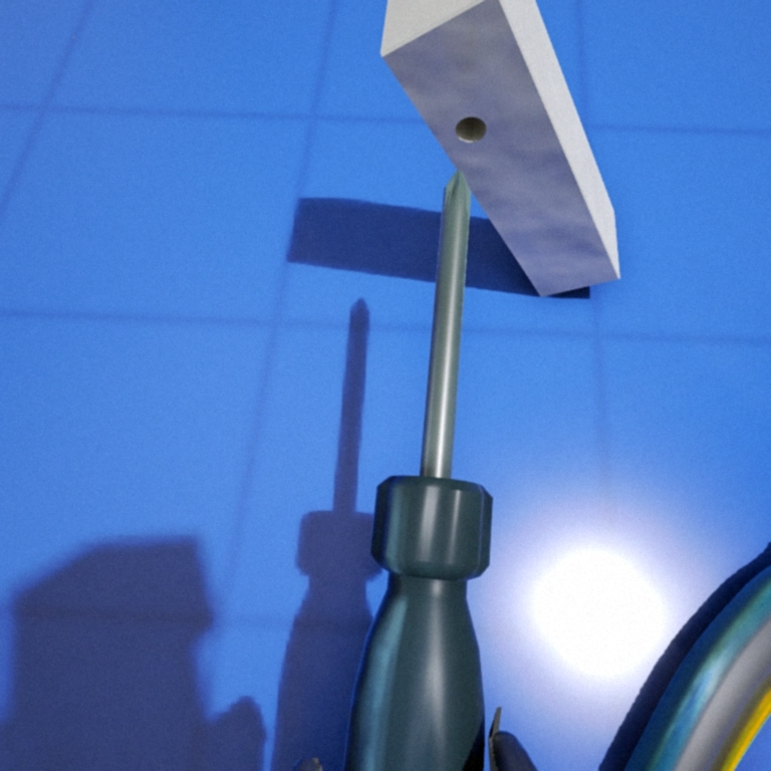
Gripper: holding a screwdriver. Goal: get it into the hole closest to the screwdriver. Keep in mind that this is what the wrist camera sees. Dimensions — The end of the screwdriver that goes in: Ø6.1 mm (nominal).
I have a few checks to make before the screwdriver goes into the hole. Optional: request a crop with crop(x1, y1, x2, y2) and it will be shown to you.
crop(390, 80, 600, 290)
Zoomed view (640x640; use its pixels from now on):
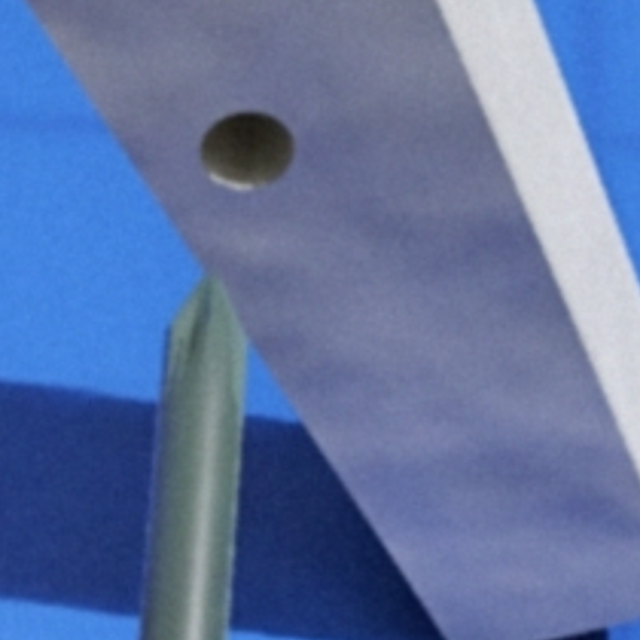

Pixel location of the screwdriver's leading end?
(210, 279)

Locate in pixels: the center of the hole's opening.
(246, 151)

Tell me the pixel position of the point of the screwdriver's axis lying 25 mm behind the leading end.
(187, 589)

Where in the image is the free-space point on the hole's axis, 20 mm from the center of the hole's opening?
(237, 363)

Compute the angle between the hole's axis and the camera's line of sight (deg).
42°

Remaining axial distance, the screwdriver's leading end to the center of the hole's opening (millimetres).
9.7 mm

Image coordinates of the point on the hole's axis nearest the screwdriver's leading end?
(242, 250)

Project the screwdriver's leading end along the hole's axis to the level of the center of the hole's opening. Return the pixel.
(215, 181)

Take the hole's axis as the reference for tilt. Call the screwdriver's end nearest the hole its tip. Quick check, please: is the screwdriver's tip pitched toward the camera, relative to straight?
Yes

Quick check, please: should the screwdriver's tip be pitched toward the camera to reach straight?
No

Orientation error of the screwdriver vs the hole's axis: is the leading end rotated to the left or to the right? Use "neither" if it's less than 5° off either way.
neither

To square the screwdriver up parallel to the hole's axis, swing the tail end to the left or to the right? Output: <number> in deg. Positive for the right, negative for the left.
1

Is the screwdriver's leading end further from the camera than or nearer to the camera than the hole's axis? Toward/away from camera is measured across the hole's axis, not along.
further

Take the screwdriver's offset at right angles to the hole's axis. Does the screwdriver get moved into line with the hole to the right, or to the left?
right

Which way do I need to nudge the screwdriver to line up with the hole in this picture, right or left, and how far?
Right, 2.2 mm
